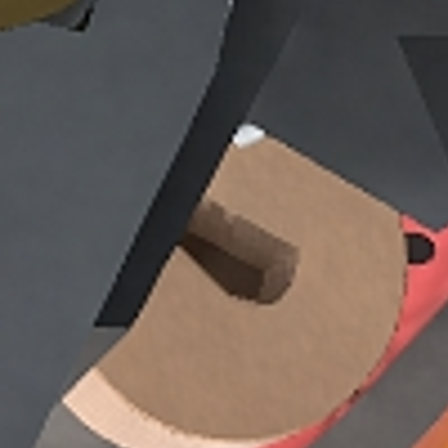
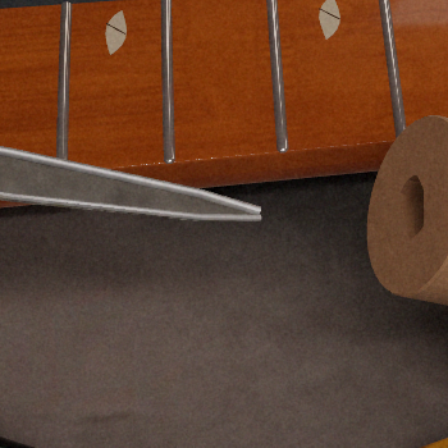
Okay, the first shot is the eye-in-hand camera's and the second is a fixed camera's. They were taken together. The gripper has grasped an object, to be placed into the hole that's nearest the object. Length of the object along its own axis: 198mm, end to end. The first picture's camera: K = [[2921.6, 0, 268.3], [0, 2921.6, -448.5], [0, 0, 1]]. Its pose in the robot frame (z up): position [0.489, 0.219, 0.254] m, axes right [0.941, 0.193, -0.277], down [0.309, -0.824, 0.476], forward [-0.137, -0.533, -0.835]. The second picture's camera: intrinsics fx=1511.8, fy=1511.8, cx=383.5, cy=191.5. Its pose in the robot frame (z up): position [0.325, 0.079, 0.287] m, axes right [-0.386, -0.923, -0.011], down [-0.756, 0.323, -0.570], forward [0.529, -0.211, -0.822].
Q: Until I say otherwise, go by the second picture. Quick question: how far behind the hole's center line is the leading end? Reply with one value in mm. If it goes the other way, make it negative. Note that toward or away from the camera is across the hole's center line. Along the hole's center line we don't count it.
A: -4.0
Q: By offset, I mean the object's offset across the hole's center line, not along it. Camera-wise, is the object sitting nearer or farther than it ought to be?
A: nearer
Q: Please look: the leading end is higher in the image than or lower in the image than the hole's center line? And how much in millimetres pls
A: lower, 7.6 mm
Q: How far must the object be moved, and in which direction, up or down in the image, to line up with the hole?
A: 7.6 mm up
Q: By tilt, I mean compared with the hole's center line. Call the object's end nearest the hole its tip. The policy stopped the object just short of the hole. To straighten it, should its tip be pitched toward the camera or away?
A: Its tip should be pitched away from the camera.
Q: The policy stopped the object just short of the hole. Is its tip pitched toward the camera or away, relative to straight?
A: Its tip is pitched toward the camera.
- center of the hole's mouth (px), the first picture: (234, 255)
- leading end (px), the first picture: (235, 134)
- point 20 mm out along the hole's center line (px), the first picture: (280, 224)
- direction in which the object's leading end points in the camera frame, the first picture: [-0.23, 0.41, 0.88]
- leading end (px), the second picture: (260, 214)
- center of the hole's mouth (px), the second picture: (414, 204)
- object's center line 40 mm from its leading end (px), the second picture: (32, 175)
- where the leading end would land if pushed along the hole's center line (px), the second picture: (416, 247)
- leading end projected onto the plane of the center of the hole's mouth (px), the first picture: (166, 195)
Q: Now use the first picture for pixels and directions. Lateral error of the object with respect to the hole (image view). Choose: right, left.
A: Left
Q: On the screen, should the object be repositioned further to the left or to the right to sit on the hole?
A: It should be repositioned further to the right.
